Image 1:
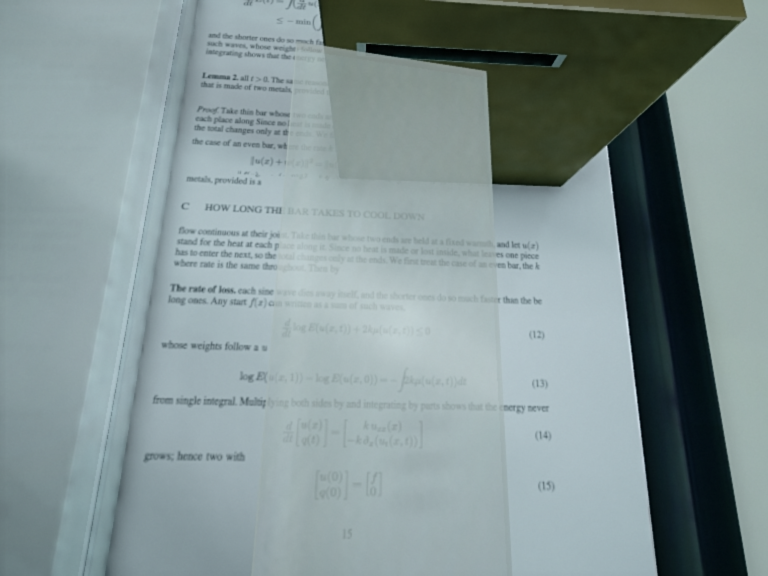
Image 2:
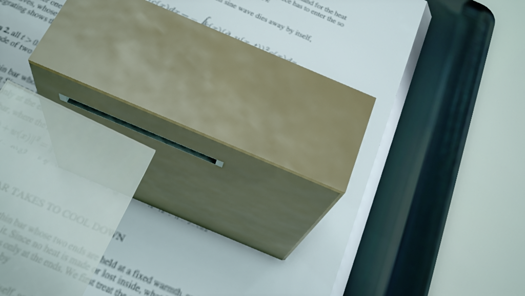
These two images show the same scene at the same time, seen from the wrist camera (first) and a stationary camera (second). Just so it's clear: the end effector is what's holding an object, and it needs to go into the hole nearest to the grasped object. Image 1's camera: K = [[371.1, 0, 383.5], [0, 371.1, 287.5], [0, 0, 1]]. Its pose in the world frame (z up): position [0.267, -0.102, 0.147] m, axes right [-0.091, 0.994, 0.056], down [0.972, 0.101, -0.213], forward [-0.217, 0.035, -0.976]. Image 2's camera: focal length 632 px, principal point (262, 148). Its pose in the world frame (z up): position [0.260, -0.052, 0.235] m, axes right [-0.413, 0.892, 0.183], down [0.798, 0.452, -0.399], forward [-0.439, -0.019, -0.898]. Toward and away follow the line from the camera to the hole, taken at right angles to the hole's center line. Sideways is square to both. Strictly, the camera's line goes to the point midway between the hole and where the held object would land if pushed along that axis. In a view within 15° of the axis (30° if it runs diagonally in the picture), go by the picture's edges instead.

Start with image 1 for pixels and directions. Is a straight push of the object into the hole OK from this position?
Not yet. Roll the object 6 deg counterclockwise, as seen from its tail end. Move the object 15.3 mm right and 3.8 mm away from the camera. Then push it straight in.
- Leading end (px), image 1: (394, 60)
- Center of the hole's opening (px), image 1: (461, 55)
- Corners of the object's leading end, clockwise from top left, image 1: (296, 41), (486, 71), (482, 77), (296, 49)
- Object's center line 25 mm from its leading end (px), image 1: (392, 160)
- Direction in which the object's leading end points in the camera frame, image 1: [0.02, -0.98, 0.22]
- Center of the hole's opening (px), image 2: (141, 130)
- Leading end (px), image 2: (82, 116)
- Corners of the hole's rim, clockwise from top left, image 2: (65, 96), (216, 159), (215, 164), (66, 102)
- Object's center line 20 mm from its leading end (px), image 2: (45, 179)
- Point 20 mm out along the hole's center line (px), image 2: (108, 193)
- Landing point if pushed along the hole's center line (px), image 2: (88, 107)
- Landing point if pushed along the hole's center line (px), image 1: (394, 48)
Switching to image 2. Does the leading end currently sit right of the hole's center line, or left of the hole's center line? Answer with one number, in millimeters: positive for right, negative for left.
-15.5
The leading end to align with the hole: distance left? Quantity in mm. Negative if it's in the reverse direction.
-15.5
